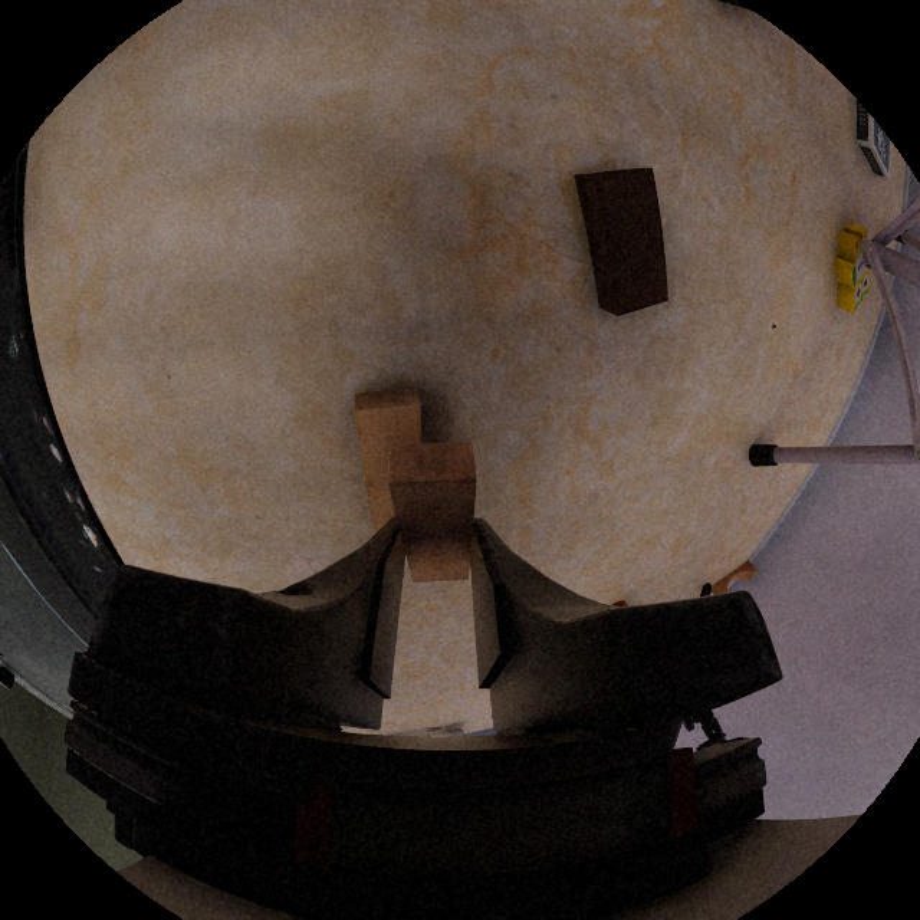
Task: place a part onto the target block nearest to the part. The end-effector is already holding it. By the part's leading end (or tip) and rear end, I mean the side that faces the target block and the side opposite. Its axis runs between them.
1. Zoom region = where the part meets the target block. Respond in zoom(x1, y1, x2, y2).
zoom(290, 310, 620, 640)
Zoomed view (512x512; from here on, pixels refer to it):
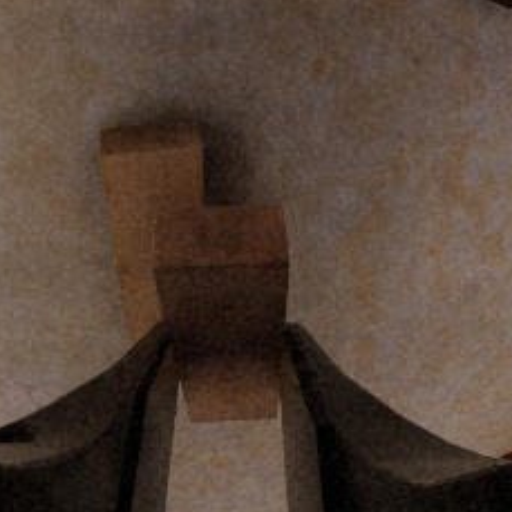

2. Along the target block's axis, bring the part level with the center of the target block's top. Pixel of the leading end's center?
x=210, y=254

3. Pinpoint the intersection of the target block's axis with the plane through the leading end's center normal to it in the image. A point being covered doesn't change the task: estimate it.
x=172, y=327

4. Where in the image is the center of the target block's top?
x=162, y=270

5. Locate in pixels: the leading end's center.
x=226, y=310

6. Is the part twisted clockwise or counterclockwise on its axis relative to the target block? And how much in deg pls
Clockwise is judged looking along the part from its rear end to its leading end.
3° counterclockwise

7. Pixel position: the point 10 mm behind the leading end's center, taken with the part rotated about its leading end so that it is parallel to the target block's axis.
x=235, y=338

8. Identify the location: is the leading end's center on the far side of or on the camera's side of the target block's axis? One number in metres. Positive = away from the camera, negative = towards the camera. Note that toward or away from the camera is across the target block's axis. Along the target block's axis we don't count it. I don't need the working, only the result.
-0.0018

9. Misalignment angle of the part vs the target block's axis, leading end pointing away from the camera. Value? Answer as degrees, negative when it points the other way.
-12

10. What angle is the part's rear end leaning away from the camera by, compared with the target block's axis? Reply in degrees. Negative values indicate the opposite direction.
12

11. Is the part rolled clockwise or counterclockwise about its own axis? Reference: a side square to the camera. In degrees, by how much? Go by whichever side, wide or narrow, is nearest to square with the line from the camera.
1° counterclockwise

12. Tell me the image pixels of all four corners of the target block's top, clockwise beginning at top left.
x=97, y=154, x=204, y=142, x=212, y=355, x=132, y=367

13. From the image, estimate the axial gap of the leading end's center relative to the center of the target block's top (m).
0.0224

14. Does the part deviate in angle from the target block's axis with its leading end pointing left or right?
Right

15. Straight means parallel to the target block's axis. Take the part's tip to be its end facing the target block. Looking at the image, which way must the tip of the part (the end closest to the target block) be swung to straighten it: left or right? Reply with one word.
left

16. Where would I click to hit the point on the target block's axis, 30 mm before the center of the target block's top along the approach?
x=176, y=350

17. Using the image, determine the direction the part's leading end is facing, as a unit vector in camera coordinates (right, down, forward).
[-0.07, -0.76, 0.64]

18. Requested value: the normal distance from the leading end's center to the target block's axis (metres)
0.0142
